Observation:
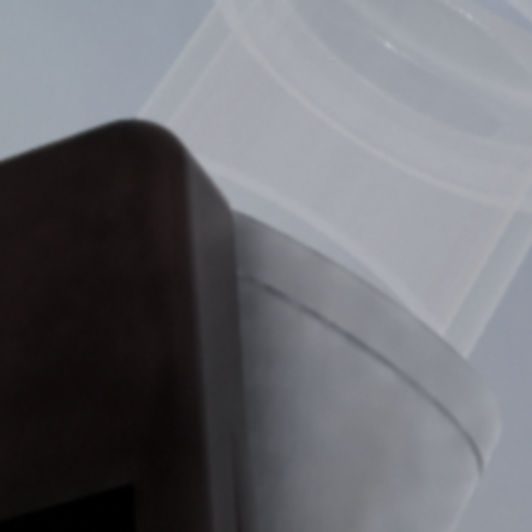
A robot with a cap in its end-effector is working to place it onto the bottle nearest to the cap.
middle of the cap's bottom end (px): (257, 309)
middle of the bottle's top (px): (275, 271)
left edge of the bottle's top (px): (105, 159)
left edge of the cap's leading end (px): (29, 184)
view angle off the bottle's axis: 73°
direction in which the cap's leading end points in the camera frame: [0.46, -0.79, 0.40]
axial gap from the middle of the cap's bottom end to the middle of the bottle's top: 0.0026 m
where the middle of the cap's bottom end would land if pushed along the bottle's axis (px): (278, 275)

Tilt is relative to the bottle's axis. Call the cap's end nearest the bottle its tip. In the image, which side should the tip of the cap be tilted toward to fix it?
Right

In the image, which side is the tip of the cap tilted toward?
Left

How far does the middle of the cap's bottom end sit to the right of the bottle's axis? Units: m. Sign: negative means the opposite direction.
0.0003

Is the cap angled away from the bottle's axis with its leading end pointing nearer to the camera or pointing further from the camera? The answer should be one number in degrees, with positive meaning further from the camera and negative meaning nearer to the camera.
0
